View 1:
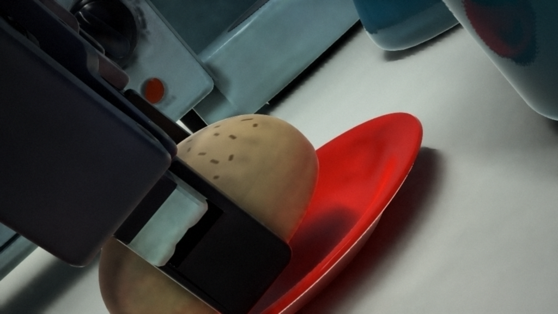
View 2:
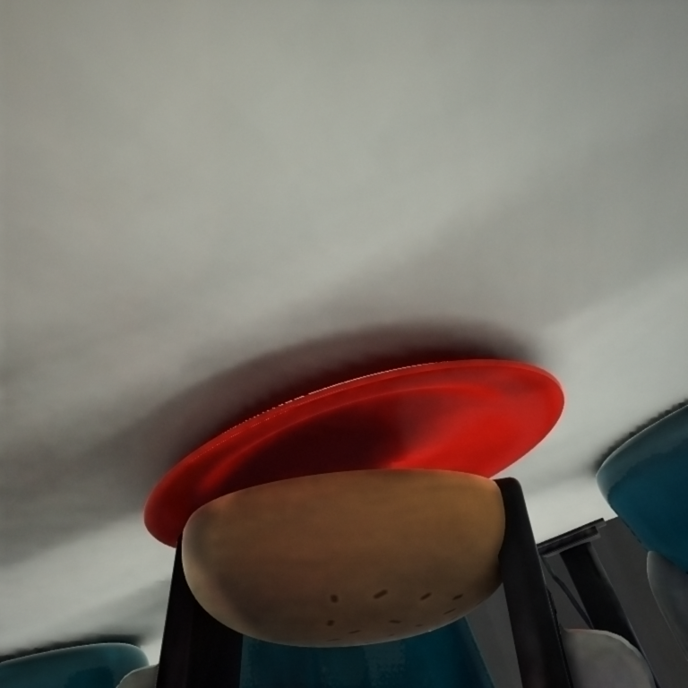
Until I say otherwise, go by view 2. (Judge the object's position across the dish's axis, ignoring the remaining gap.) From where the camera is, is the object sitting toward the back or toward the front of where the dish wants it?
front
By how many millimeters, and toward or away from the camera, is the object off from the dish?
8.1 mm toward the camera.
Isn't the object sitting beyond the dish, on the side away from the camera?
No
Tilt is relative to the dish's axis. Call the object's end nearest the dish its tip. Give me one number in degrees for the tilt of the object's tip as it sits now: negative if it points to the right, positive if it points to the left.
-12°
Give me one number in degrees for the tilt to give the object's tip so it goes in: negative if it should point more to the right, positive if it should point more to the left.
+12°
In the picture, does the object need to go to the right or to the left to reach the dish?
It needs to go to the right.
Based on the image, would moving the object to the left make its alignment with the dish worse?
Yes
